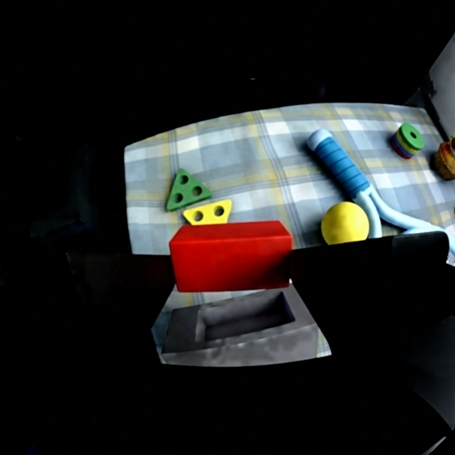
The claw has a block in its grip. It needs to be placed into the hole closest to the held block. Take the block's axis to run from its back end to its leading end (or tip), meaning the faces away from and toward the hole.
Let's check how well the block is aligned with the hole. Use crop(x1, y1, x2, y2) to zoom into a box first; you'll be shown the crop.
crop(160, 210, 360, 410)
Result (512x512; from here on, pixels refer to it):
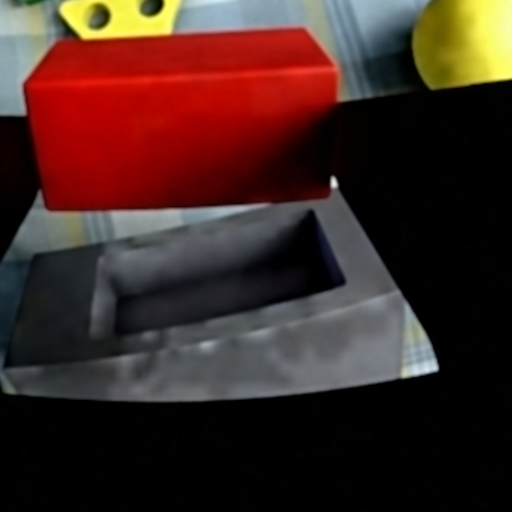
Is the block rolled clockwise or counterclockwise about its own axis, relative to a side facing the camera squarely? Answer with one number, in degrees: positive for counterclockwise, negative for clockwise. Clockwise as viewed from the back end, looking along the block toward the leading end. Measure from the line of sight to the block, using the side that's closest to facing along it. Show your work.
Across its leading end, its midline runs from (58, 179) to (317, 166)
Square to the camera, that would run from (57, 180) to (316, 165)
So it's rolled about 1° clockwise
=> -1
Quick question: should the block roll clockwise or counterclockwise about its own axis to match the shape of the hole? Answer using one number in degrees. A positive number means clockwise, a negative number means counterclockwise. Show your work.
Across its leading end, its midline runs from (58, 179) to (317, 166)
Matched to the hole, that would run from (56, 182) to (315, 163)
So it's rolled about 3° clockwise
=> -3
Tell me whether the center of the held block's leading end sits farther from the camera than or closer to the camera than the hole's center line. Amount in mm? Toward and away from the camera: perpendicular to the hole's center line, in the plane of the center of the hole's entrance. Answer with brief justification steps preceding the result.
Leading end at (187, 175), hole at (210, 273)
Gap along the axis ≈ 34.1 mm
Pushed straight in, it lands at (217, 282)
Its miss has a component of 10.5 px closer to the camera
Scale that way ≈ 2.52 px/mm
Offset = 10.5 / 2.52 = 4.2 mm
=> Closer, 4.2 mm
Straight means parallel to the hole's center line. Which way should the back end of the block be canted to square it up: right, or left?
It should be canted left.
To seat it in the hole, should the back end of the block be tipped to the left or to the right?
left
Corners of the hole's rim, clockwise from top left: (98, 256), (313, 207), (348, 284), (88, 340)
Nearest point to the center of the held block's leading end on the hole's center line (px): (180, 167)
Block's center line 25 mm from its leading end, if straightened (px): (159, 74)
